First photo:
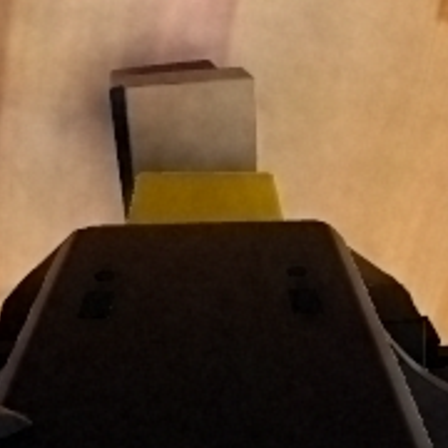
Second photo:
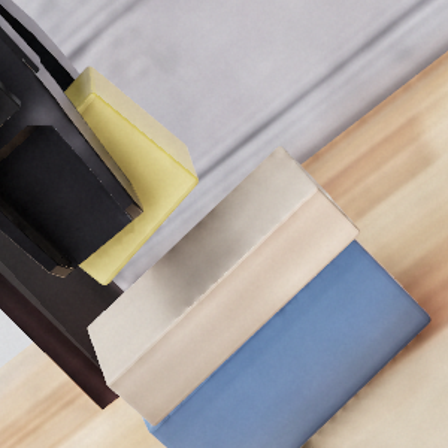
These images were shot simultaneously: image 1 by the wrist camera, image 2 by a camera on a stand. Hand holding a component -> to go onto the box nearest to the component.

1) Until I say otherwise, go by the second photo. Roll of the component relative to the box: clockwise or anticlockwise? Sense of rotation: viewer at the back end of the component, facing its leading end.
clockwise

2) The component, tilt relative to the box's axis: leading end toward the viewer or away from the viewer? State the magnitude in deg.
8° toward

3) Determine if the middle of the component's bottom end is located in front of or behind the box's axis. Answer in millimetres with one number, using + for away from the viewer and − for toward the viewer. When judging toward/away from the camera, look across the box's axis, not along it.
0

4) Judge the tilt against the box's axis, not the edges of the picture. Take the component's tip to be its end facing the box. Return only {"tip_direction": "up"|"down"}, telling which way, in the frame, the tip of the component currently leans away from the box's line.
{"tip_direction": "up"}

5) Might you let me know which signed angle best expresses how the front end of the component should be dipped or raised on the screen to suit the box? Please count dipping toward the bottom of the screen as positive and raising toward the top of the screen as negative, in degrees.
+5°
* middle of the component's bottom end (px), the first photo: [205, 235]
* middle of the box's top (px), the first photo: [198, 210]
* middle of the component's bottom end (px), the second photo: [149, 215]
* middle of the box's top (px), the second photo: [195, 260]
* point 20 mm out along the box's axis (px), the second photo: [132, 199]
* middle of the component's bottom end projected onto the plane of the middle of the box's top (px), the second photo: [195, 260]
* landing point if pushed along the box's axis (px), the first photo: [197, 210]
